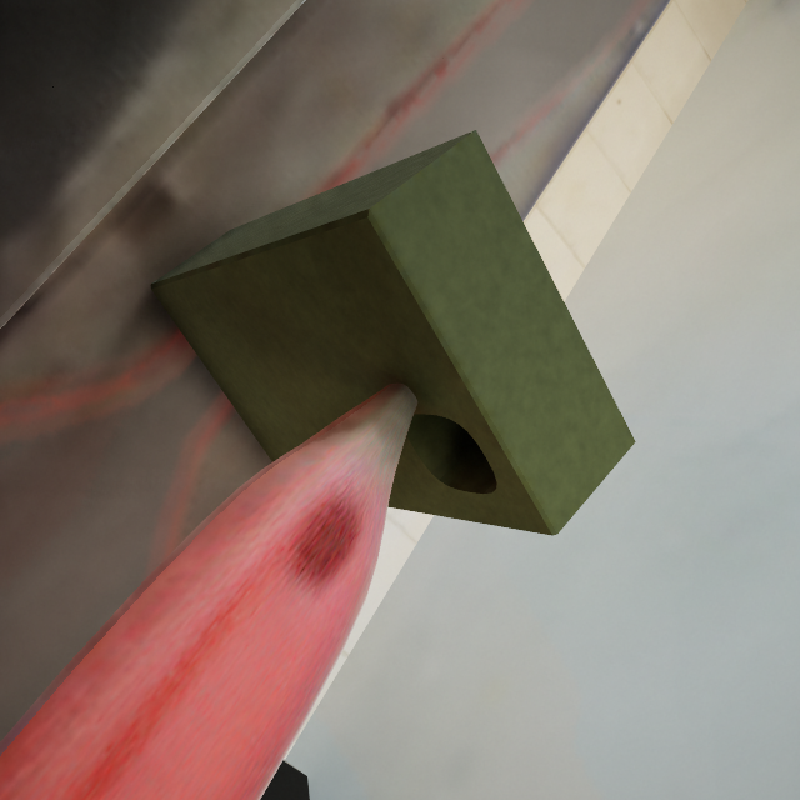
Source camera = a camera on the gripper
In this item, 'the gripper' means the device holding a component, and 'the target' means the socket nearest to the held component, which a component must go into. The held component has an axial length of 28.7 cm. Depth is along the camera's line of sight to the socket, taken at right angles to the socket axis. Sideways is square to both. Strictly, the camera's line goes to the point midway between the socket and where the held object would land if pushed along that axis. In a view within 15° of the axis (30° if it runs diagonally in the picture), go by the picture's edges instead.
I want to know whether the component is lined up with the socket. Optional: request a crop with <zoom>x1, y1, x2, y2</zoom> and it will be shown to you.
<zoom>140, 190, 510, 560</zoom>
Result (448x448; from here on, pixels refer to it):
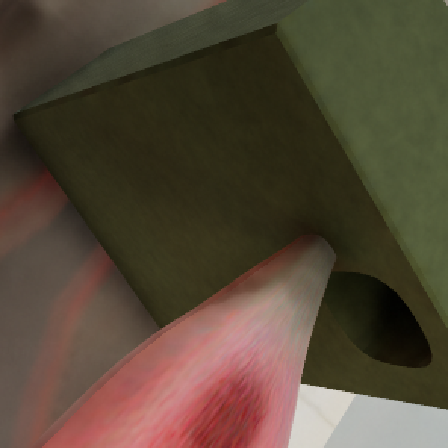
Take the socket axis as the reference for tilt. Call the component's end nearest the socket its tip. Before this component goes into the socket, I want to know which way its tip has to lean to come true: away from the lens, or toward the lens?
Toward the lens
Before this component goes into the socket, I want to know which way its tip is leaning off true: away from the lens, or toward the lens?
Away from the lens
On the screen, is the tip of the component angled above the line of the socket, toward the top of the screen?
Yes
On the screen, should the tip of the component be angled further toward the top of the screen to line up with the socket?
No
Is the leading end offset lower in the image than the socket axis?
No
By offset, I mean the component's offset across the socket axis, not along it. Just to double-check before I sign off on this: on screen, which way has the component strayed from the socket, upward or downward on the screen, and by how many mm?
Upward, 10 mm
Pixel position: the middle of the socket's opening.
(373, 320)
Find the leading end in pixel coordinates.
(317, 247)
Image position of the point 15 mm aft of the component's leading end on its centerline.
(238, 348)
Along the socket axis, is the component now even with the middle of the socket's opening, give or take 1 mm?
Yes
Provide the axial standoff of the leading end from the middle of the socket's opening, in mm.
0
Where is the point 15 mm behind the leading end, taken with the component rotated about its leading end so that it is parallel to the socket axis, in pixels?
(218, 338)
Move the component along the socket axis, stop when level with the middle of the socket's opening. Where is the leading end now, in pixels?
(320, 245)
